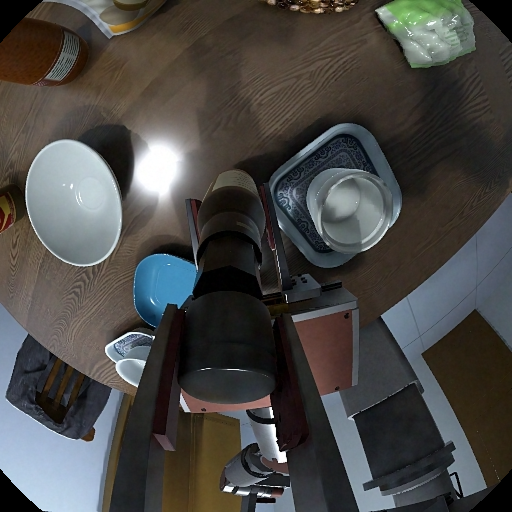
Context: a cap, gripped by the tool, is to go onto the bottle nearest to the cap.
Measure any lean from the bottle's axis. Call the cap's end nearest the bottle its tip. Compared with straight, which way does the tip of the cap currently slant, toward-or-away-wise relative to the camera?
Toward the camera

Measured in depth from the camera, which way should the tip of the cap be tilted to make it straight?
Away from the camera

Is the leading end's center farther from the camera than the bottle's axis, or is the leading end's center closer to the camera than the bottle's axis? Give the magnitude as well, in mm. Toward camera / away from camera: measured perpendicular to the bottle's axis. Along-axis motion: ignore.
Farther, 8.3 mm

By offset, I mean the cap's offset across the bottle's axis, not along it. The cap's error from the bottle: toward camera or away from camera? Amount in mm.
Away from camera, 8.3 mm.
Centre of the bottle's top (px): (227, 295)
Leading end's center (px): (228, 321)
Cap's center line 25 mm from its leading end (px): (228, 384)
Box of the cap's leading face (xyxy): [185, 291, 270, 344]
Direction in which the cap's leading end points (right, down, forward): [-0.08, -0.57, 0.82]
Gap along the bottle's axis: 5.2 mm
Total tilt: 5°
